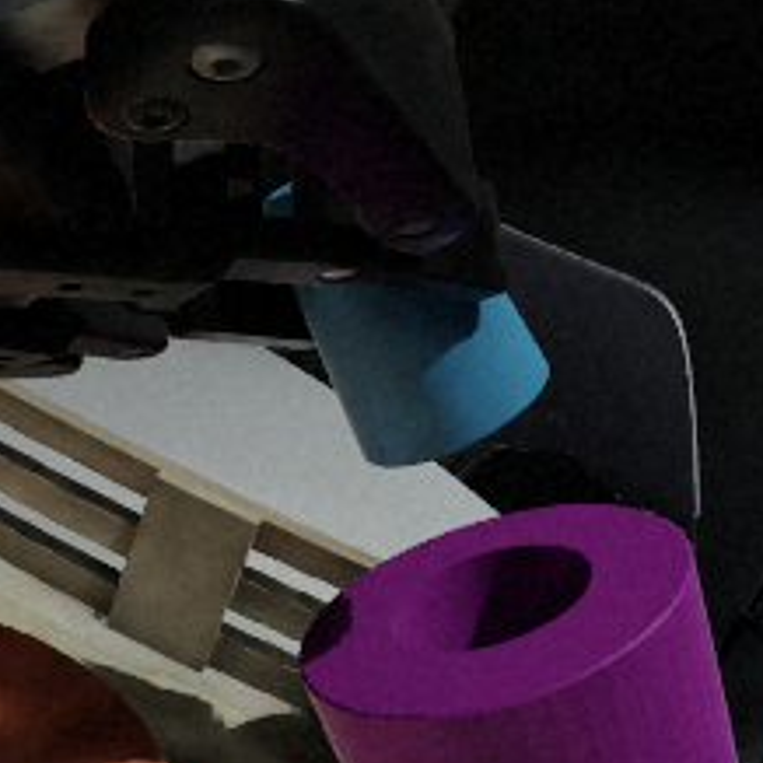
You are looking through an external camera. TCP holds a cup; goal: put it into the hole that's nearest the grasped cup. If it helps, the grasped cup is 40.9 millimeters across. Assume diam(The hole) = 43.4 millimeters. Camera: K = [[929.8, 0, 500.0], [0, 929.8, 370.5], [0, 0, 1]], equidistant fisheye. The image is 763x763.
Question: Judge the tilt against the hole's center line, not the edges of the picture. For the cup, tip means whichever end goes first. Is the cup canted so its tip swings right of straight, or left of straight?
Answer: Right

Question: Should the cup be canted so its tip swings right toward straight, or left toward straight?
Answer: Left

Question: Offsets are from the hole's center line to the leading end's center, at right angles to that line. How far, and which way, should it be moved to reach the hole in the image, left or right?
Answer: 4.6 mm left

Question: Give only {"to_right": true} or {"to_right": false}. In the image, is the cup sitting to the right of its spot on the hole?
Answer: {"to_right": true}

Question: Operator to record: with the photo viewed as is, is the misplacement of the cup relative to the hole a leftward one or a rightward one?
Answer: Rightward

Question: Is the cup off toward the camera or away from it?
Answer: away

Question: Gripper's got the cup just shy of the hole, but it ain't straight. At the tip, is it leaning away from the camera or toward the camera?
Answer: Away

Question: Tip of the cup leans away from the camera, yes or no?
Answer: Yes
